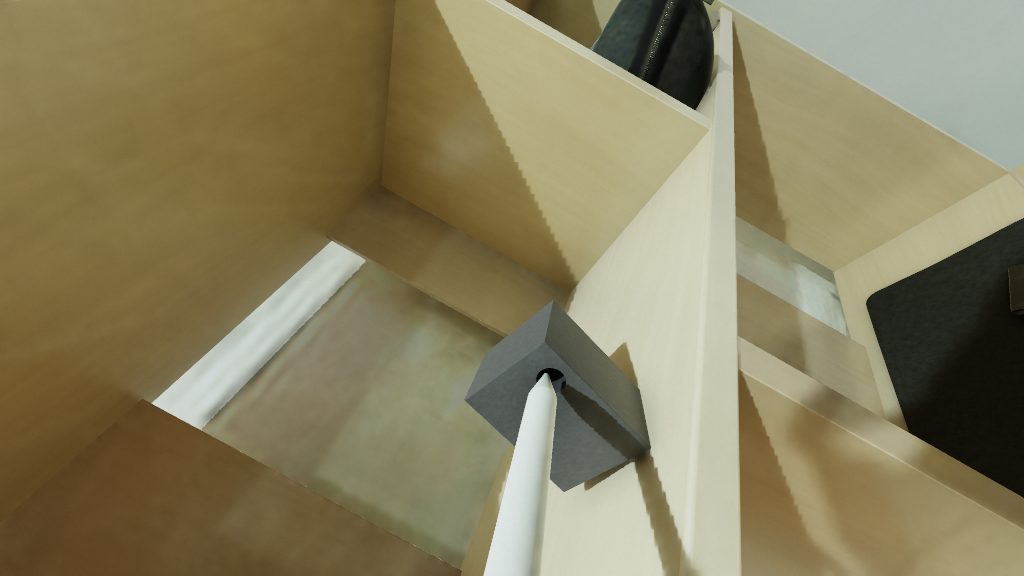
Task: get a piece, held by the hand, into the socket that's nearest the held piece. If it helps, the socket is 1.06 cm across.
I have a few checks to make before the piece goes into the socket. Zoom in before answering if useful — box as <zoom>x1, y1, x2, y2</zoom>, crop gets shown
<zoom>490, 330, 620, 460</zoom>
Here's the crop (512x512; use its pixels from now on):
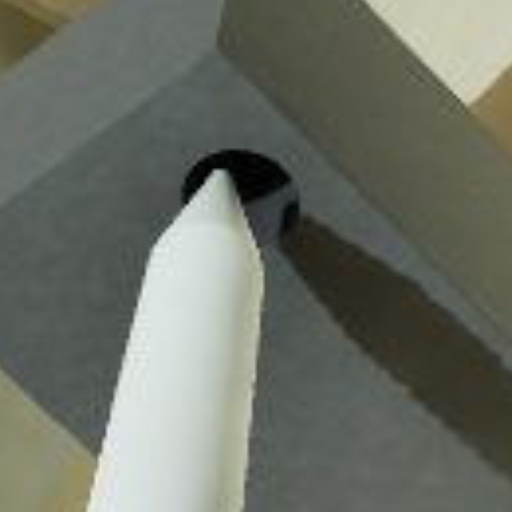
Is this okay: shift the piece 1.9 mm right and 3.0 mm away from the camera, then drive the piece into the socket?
No. Swing the piece's tail end 10.2° away from the camera, pivoting on its leading end. Then make that move, and push it straight in.
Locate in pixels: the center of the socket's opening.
(240, 199)
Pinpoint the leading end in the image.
(222, 176)
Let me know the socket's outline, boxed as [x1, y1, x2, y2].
[182, 149, 300, 248]
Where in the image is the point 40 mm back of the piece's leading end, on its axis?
(173, 461)
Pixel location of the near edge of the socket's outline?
(248, 150)
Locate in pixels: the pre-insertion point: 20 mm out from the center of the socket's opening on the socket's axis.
(216, 357)
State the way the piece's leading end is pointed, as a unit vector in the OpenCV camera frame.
[0.16, -0.22, 0.96]
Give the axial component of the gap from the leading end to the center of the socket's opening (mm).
1.3 mm
